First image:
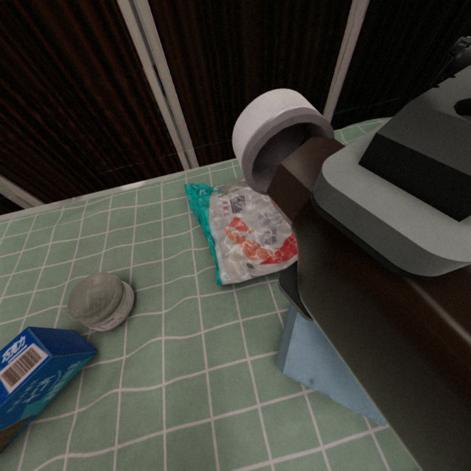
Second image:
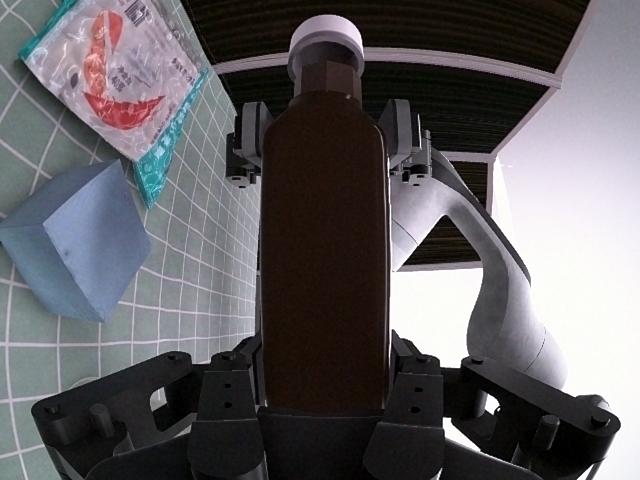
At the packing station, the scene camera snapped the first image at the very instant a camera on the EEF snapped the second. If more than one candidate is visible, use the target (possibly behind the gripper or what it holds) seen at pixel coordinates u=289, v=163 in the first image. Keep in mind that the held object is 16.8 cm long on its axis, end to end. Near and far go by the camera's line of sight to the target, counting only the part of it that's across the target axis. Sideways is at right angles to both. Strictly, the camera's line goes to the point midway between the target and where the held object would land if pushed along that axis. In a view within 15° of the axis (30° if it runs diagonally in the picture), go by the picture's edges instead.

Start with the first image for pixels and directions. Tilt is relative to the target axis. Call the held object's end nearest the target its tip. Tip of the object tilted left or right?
Left
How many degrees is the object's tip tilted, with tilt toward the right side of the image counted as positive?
-10.9°
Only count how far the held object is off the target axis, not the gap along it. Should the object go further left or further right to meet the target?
left
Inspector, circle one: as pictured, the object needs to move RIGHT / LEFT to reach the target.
Left
